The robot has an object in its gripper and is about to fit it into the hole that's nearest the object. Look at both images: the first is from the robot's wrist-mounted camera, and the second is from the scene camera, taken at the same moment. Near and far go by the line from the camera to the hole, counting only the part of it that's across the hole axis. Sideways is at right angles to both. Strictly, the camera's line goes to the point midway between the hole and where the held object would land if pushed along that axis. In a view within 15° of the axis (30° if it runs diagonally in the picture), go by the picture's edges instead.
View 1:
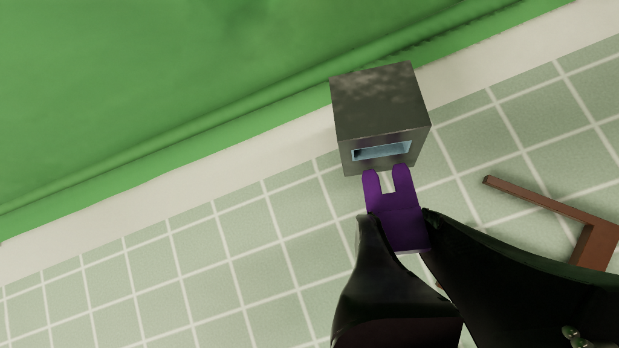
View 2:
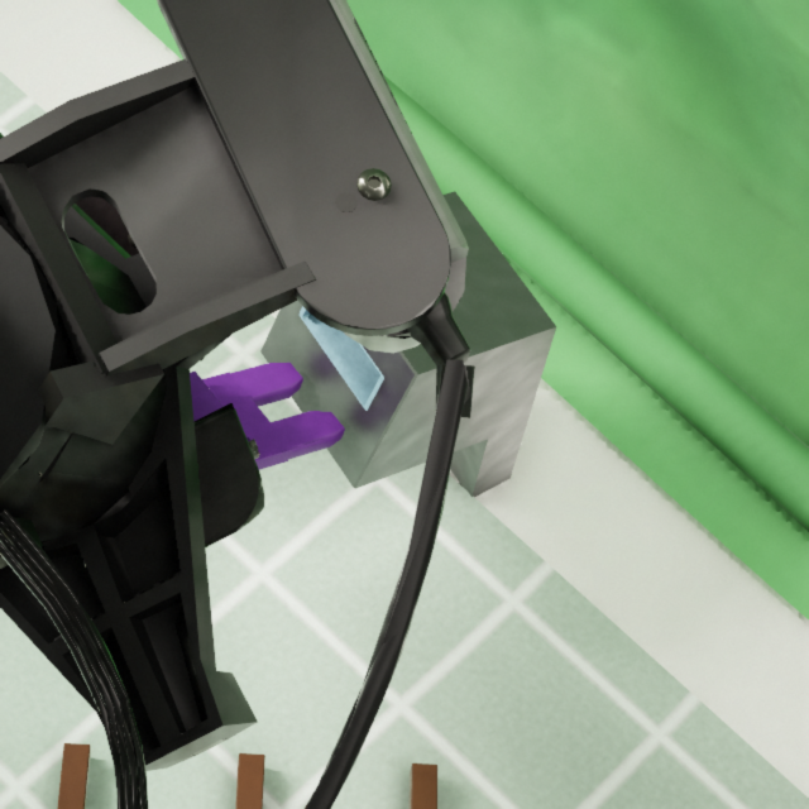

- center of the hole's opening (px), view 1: [380, 151]
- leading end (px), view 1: [383, 167]
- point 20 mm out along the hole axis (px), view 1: [388, 187]
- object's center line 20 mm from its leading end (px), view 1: [390, 200]
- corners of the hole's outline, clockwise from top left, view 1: [353, 150], [409, 141], [405, 152], [354, 160]
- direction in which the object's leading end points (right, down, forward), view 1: [-0.04, -0.88, 0.46]
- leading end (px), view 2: [316, 399]
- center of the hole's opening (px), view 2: [340, 345]
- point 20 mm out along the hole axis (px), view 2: [268, 369]
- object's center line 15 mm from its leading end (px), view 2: [264, 414]
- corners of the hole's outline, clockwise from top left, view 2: [317, 285], [381, 375], [364, 406], [302, 317]
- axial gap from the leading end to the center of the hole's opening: 2.1 mm
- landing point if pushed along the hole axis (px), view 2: [323, 397]
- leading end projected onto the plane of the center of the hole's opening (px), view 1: [382, 164]
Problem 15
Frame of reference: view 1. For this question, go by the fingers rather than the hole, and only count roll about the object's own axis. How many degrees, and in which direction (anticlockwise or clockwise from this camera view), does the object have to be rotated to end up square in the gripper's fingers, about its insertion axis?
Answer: 21°, clockwise
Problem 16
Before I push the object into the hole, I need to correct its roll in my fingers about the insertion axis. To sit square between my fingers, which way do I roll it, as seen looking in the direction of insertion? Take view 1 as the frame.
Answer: Clockwise
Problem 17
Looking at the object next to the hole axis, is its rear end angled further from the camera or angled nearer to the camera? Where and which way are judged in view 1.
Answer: nearer
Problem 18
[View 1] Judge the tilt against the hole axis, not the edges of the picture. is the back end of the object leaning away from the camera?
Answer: no
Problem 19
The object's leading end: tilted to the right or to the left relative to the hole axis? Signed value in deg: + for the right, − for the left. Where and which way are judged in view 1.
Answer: 0
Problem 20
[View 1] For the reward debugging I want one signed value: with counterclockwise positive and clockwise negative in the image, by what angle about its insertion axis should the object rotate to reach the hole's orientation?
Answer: -8°
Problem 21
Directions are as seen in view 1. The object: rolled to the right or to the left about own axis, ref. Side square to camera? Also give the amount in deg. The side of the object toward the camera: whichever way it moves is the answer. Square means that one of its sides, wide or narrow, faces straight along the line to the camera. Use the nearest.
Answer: 0 degrees
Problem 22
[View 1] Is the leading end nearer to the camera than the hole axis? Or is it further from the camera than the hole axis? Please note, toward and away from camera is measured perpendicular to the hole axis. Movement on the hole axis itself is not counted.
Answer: further
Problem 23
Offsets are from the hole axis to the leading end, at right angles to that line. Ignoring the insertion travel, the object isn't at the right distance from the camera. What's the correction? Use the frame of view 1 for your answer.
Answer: Bring it closer to the camera.
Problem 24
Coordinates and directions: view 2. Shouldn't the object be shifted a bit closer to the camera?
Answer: Yes
